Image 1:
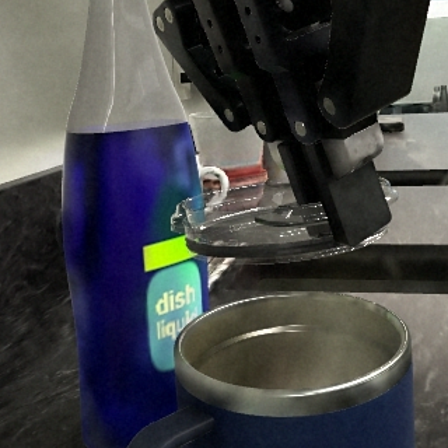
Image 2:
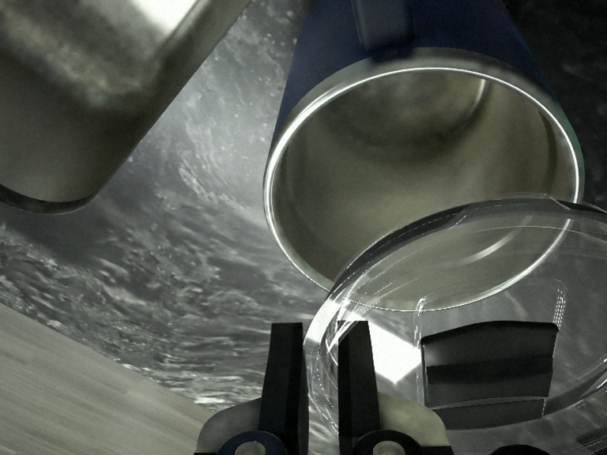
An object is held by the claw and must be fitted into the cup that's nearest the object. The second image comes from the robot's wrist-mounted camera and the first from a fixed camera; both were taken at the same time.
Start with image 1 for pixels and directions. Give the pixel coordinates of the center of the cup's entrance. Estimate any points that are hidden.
(291, 332)

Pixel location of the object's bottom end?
(288, 238)

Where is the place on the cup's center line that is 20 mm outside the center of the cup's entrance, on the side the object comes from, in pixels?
(288, 282)

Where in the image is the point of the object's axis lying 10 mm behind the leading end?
(285, 213)

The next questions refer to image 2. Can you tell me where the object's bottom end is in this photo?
(480, 321)

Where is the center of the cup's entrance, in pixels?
(416, 210)

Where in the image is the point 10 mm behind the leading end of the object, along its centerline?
(490, 353)

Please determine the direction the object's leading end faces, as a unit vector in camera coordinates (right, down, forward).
[0.00, -0.63, 0.77]

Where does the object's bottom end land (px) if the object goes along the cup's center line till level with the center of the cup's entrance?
(463, 237)

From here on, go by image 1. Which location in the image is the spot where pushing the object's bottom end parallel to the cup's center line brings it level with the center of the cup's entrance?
(292, 314)

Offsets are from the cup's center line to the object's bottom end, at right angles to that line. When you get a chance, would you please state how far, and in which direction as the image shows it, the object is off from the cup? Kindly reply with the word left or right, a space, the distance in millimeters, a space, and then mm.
right 0.7 mm

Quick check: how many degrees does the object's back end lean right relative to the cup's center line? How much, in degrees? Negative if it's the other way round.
-3

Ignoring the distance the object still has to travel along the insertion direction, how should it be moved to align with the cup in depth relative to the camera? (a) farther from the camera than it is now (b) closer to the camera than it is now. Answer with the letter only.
b

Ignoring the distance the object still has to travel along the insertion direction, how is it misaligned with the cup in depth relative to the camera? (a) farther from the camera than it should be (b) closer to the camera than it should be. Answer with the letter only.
a

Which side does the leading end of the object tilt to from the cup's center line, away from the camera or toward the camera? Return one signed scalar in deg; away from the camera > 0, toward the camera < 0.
-4

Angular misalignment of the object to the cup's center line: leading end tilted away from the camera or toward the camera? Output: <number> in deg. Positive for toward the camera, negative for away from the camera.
4

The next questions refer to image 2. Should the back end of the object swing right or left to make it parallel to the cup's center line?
Left

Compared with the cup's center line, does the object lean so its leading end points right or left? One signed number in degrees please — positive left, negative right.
5
